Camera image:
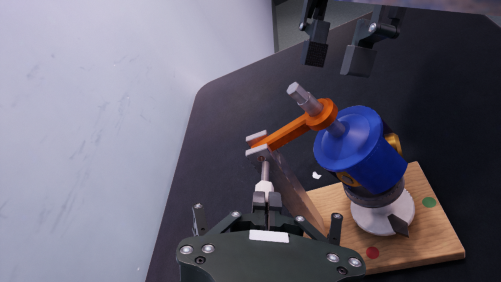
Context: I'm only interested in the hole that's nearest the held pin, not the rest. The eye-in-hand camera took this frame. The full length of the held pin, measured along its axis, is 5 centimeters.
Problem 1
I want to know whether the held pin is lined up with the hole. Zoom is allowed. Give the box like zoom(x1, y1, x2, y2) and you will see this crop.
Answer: zoom(210, 120, 310, 220)
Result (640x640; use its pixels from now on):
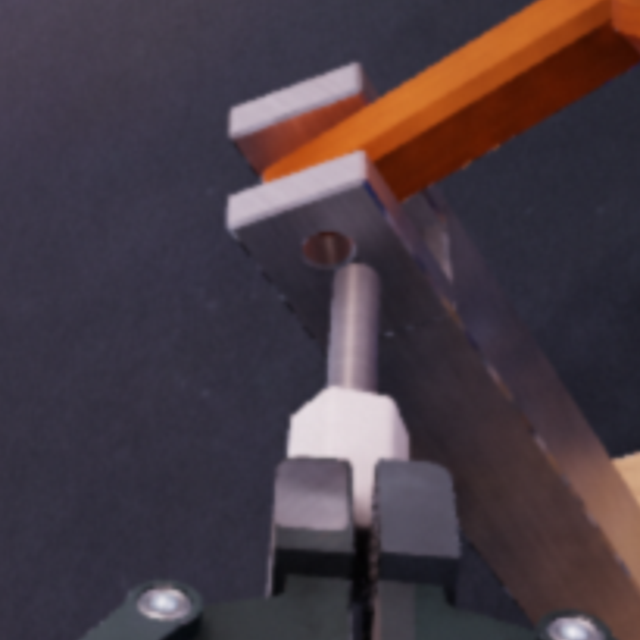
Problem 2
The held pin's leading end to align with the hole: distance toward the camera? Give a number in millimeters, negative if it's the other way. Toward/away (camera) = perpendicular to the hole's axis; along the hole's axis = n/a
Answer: 2.0
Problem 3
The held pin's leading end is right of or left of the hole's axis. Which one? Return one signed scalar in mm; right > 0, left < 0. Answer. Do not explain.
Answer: 3.7
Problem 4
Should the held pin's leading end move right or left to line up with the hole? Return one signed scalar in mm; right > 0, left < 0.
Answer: -3.7
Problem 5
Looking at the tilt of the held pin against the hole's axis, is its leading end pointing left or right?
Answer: Right
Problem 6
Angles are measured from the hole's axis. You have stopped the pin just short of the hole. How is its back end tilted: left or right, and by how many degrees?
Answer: Left, 3.2°
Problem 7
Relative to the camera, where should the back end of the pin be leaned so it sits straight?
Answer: Away from the camera
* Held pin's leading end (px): (356, 277)
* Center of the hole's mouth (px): (327, 250)
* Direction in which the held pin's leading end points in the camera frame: [0.07, -0.56, 0.82]
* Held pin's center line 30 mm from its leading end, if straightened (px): (364, 469)
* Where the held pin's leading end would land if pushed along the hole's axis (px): (356, 259)
